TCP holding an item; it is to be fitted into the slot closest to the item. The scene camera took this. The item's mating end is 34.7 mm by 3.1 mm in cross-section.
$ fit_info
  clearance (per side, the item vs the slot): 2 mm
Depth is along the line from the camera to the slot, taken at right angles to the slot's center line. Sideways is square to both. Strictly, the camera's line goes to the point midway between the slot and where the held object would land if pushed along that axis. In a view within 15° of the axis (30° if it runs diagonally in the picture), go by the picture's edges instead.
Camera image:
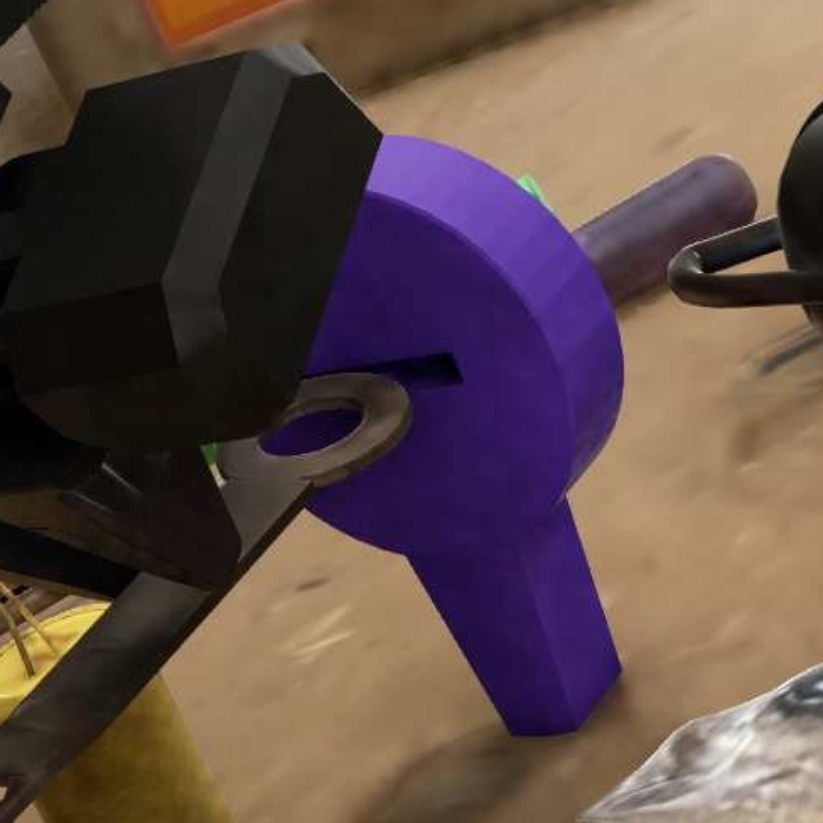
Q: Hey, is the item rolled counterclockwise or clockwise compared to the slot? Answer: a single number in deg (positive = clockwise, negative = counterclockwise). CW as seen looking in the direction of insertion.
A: 9
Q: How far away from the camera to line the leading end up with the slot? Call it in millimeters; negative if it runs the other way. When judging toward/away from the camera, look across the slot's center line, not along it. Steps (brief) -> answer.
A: Leading end at (361, 378), slot at (379, 379)
Gap along the axis ≈ 0.6 mm
Pushed straight in, it lands at (363, 377)
Its miss has a component of 9.3 px away from the camera
Scale that way ≈ 3.65 px/mm
Offset = 9.3 / 3.65 = 2.5 mm
Final answer: -2.5
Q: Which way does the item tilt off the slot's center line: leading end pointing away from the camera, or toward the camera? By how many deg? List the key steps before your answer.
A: If it were straight, the item would be seen about 44° from end-on
It's seen about 46° from end-on
Its tail end leans 46 - 44 = 2° away from the camera, so its leading end points toward the camera
Final answer: toward, 2°
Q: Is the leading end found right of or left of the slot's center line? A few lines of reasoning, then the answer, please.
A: Leading end at (361, 378), slot at (379, 379)
Gap along the axis ≈ 0.6 mm
Pushed straight in, it lands at (363, 377)
Its miss has a component of 13.5 px left
Scale that way ≈ 5.08 px/mm
Offset = 13.5 / 5.08 = 2.7 mm
Final answer: left
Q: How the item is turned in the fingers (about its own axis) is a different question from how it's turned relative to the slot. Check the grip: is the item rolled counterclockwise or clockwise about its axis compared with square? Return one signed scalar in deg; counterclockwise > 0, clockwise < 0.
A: -10
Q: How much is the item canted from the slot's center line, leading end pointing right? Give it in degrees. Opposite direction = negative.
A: -1
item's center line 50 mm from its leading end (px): (232, 519)
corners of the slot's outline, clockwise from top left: (296, 376), (450, 351), (465, 383), (310, 406)
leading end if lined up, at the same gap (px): (377, 381)
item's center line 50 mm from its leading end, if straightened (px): (232, 513)
